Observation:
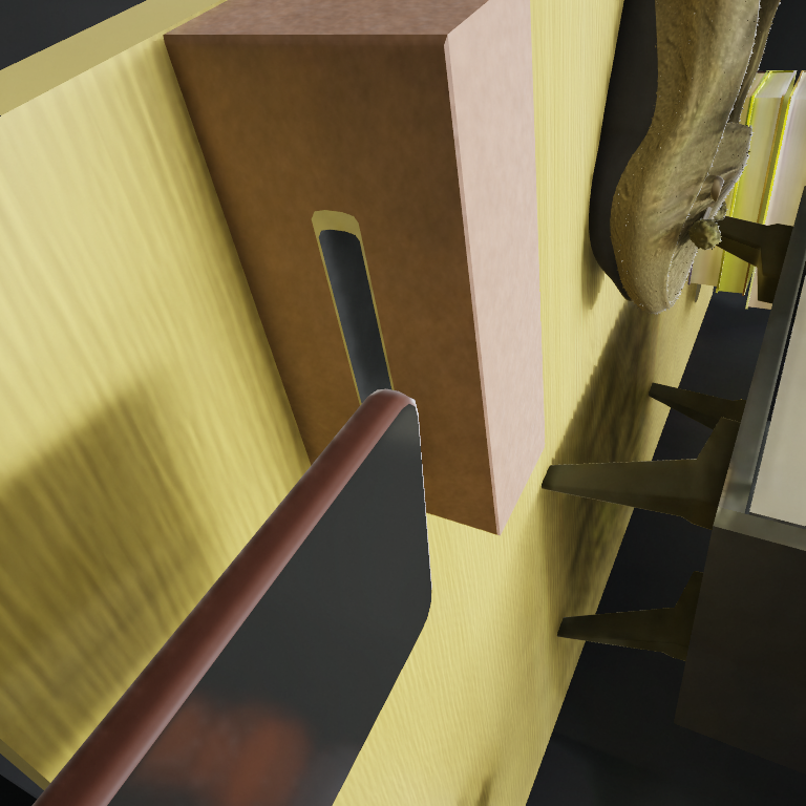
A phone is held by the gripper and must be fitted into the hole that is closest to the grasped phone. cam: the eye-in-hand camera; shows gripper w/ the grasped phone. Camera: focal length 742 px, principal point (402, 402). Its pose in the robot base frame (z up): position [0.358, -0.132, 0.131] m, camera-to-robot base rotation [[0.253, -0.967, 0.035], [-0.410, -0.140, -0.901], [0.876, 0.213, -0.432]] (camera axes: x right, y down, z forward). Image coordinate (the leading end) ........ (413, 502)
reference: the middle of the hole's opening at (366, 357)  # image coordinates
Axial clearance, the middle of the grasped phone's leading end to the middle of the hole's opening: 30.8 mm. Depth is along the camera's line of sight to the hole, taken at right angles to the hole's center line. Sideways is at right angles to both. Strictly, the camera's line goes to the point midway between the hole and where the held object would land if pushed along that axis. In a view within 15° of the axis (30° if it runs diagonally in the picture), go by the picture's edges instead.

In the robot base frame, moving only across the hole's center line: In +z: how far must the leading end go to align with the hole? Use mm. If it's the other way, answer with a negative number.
-27.5
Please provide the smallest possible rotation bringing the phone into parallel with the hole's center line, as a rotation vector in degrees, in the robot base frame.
[-2, -3, 8]
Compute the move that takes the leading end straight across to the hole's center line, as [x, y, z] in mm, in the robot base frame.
[9.0, 10.7, -27.5]
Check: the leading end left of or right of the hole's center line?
right
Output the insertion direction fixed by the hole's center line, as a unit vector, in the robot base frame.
[0.77, -0.64, 0.00]
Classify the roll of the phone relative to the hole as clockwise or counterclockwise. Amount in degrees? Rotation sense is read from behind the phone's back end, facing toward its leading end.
clockwise, 1°
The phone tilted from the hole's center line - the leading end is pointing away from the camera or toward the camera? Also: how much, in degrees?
away, 9°
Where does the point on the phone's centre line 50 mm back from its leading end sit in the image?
(306, 673)
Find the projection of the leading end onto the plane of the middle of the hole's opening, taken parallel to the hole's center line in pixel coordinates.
(465, 417)
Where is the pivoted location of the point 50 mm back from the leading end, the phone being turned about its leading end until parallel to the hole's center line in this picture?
(299, 686)
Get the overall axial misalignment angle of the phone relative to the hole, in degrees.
9°
